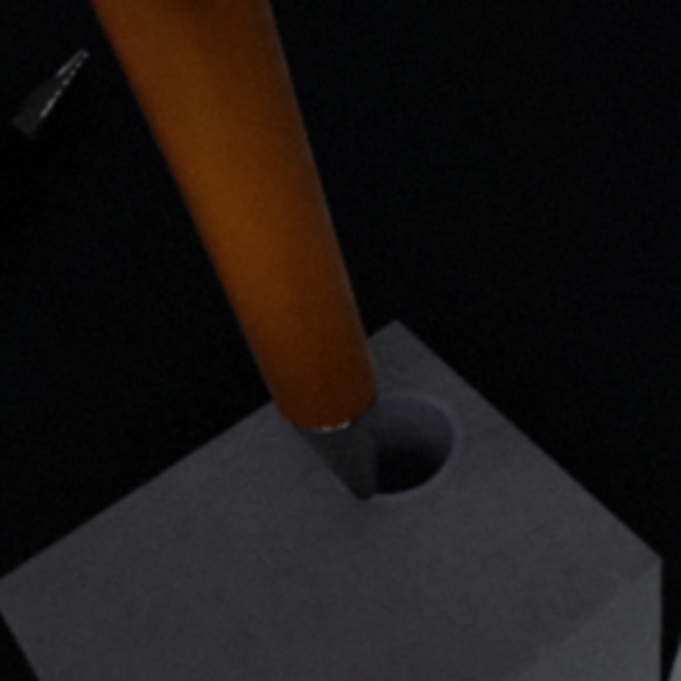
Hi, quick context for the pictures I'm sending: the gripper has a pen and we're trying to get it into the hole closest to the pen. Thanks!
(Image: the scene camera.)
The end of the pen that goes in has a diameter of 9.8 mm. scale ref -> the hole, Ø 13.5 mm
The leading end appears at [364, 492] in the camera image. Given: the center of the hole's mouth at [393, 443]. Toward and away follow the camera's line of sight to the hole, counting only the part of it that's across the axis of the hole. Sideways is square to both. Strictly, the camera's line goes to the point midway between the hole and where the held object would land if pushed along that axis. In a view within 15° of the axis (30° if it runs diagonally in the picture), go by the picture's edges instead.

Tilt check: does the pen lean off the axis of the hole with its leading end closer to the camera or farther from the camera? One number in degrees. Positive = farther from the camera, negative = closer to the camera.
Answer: 1.0
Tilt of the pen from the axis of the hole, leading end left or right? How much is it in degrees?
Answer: Left, 1.1°
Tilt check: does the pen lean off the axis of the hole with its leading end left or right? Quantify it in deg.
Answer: Left, 1.1°
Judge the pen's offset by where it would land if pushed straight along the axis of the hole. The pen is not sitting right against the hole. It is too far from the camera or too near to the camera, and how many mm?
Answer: Too near to the camera, by 6 mm.
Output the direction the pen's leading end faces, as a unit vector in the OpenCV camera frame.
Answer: [0.08, 0.60, 0.79]
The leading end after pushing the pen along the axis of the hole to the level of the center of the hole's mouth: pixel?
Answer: [366, 496]
